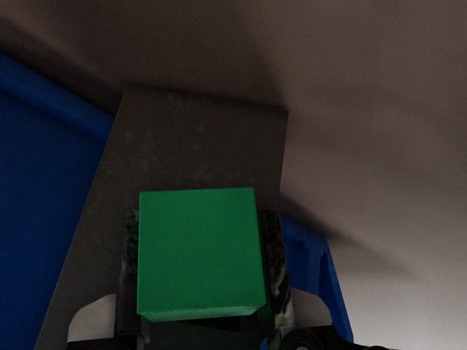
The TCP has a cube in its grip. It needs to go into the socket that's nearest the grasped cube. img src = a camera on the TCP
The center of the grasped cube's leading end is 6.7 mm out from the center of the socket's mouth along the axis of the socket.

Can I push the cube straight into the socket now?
No. Turn the cube 14 degrees clockwise, as seen from its tail end. Then slide it straight in.

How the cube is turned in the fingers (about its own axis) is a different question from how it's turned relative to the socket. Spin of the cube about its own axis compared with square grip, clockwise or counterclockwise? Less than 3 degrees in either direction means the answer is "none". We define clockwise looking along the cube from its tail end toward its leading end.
none
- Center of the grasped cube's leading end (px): (200, 268)
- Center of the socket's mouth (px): (199, 271)
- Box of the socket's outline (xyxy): [138, 217, 254, 332]
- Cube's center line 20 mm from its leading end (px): (200, 256)
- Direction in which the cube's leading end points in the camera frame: [-0.08, 0.42, 0.91]
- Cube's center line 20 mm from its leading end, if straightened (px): (199, 256)
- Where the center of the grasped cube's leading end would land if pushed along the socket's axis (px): (200, 272)
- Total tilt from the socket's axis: 1 degree
